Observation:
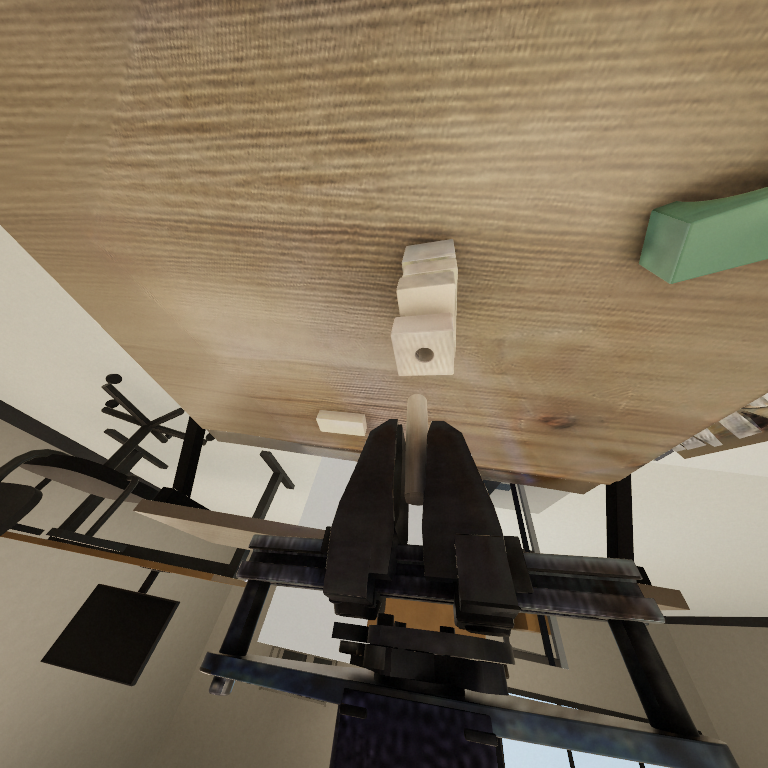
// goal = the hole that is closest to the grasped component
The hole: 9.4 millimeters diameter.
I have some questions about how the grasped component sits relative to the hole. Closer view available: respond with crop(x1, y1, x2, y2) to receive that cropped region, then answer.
crop(360, 330, 520, 490)
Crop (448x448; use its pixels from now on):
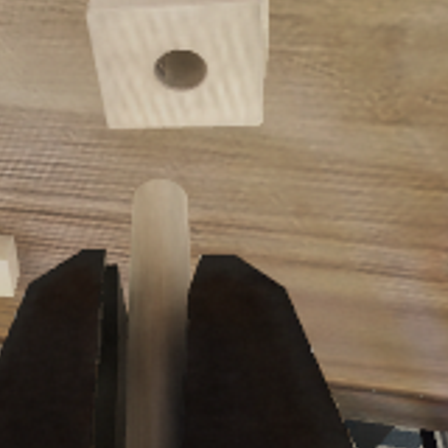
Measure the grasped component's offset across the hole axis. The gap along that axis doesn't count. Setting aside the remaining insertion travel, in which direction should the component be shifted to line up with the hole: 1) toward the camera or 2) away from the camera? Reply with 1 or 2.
1
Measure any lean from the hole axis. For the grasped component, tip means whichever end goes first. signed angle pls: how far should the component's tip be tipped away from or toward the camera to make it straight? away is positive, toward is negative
-7.1°
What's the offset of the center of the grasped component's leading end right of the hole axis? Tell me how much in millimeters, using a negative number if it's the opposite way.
-2
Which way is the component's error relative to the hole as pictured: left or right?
Left
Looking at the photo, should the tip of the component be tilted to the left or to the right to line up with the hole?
To the right.
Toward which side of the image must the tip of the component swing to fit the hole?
Right
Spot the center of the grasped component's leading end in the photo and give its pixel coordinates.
[160, 198]
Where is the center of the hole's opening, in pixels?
[180, 71]
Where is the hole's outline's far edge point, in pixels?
[178, 91]
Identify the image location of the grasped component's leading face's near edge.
[161, 177]
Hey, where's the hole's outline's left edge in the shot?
[154, 70]
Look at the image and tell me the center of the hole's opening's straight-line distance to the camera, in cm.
12.8 cm
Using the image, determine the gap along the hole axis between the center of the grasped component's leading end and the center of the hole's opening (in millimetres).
24
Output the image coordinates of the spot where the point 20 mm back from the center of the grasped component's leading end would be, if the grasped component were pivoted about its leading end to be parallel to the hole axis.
[153, 298]
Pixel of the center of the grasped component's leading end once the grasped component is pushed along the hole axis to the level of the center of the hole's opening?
[166, 106]
